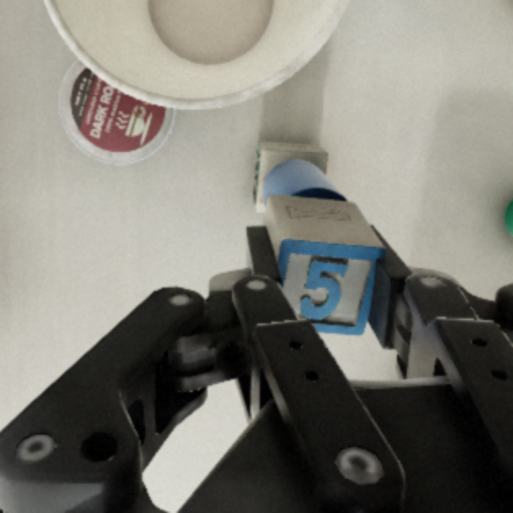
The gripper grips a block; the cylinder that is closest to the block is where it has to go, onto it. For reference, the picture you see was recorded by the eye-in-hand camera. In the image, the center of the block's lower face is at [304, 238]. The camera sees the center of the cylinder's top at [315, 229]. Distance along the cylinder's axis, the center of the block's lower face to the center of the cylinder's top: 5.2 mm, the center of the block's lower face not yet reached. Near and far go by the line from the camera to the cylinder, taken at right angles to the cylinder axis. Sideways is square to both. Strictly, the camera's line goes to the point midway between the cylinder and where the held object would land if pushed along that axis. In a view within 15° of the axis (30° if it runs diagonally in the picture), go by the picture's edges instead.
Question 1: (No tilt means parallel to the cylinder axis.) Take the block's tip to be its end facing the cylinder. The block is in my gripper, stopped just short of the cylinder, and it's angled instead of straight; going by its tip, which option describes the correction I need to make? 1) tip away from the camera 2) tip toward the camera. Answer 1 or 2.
1
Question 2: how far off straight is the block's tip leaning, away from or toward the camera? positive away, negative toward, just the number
-11°
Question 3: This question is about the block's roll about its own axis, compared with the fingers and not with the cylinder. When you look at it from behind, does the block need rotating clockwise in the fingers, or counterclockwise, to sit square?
counterclockwise
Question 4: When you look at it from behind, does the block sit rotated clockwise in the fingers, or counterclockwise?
clockwise
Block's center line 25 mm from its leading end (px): [320, 279]
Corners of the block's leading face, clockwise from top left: [268, 193], [357, 202], [338, 280], [254, 272]
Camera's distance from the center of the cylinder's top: 18.4 cm
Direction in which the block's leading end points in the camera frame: [0.02, -0.38, 0.92]
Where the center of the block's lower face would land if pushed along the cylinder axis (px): [302, 233]
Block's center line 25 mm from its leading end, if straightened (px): [316, 265]
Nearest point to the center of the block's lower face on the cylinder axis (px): [317, 234]
